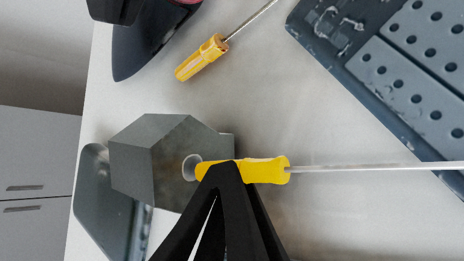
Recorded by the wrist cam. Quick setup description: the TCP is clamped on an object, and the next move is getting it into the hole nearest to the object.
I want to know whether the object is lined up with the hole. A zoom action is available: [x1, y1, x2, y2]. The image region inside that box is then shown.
[180, 120, 290, 230]
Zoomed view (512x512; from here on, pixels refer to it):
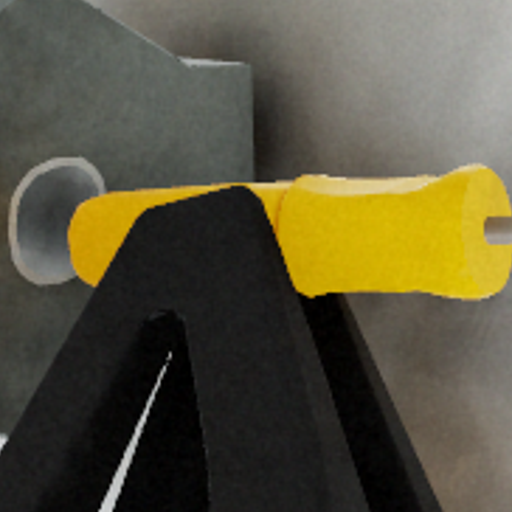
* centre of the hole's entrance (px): (59, 220)
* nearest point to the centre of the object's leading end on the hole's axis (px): (96, 228)
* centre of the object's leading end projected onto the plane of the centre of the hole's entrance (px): (55, 232)
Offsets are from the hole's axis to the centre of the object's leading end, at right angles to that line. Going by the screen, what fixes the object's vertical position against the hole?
Bring it higher
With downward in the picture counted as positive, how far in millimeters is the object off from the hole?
+2 mm
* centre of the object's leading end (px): (91, 240)
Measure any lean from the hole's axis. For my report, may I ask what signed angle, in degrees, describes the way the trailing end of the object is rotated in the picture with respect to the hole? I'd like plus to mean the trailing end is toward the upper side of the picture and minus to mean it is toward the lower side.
+11°
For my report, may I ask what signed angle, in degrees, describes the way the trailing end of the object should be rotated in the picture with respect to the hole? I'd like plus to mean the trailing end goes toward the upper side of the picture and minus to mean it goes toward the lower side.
-11°
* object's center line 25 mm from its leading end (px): (264, 236)
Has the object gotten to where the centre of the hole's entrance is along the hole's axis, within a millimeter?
no
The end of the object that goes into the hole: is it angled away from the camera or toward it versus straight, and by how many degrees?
Toward the camera, 5°
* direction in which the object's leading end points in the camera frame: [-0.82, 0.11, 0.56]
